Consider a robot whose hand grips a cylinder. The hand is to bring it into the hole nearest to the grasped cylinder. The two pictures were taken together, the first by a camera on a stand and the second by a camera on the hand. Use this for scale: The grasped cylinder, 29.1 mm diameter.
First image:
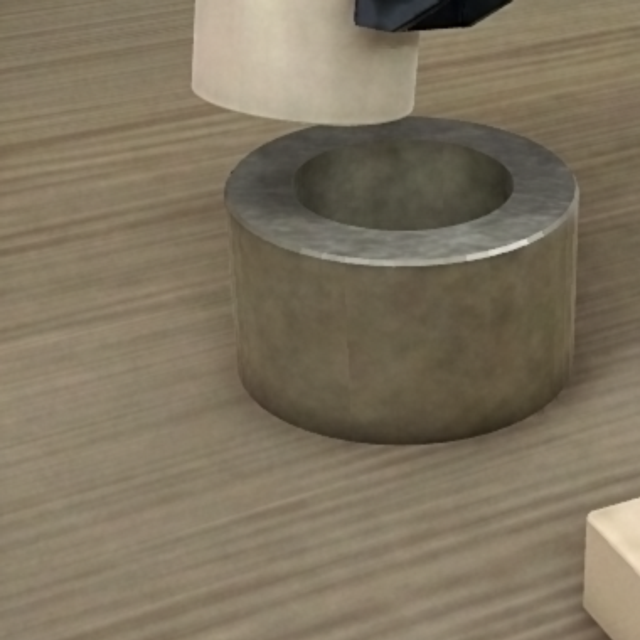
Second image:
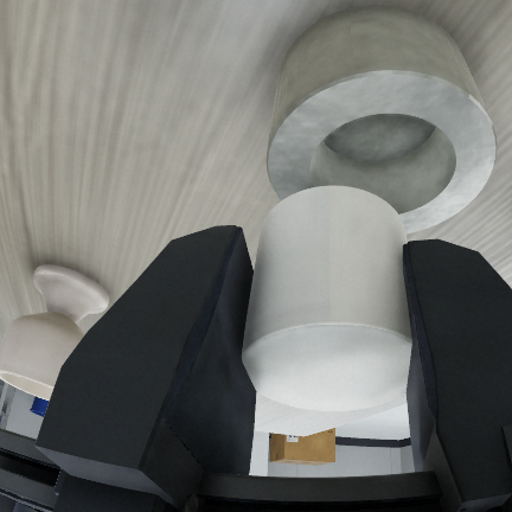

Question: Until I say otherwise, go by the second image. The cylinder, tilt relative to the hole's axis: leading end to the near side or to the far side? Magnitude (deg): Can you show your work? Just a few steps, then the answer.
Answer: If it were straight, the cylinder would be seen about 55° from end-on
It's seen about 45° from end-on
Its back end leans 55 - 45 = 10° to the near side, so its leading end points to the far side
Final answer: Far side, 10°
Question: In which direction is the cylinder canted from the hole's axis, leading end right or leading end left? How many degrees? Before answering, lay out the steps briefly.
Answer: Leading end at [332, 242]
20 mm back along its center line: [333, 325]
If it were straight, that would be at [333, 335]
The difference has a component of 1.8 px right
At about 5.84 px/mm, that's 1.8 / 5.84 = 0.3 mm
Its back end leans asin(0.3 / 20) = 1° that way, so its leading end points left
Final answer: Left, 1°
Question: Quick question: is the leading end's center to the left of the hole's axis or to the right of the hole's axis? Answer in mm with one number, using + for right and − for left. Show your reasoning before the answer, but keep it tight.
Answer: Leading end at [332, 242], hole at [383, 171]
Gap along the axis ≈ 12.4 mm
Pushed straight in, it lands at [332, 195]
Its miss has a component of 53.0 px left
Scale that way ≈ 4.72 px/mm
Offset = 53.0 / 4.72 = 11.2 mm
Final answer: -11.2
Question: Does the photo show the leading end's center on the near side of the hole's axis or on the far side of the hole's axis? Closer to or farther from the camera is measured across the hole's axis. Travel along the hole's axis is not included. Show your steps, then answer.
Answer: The second image: leading end at [332, 242], hole at [383, 171]
The first image: leading end at [303, 97], hole at [403, 182]
Let g be the gap along the axis, d the offset away from the second image's camera, and s the offset to the right in the second image
s ≈ -11.2 mm
In the second image it looks 12.8 mm out along the axis: 0.73 g + 0.68 d + 0.06 s = 12.8
In the first image it looks 11.3 mm out along the axis: 0.91 g - 0.36 d - 0.2 s = 11.3
Solving: g = 12.5 mm, d = 6.4 mm
Final answer: Far side
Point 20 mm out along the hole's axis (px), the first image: [400, 43]
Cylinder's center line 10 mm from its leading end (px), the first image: [308, 23]
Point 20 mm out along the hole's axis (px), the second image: [393, 252]
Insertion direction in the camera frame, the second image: [0.01, -0.72, 0.69]
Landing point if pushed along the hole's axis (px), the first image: [307, 183]
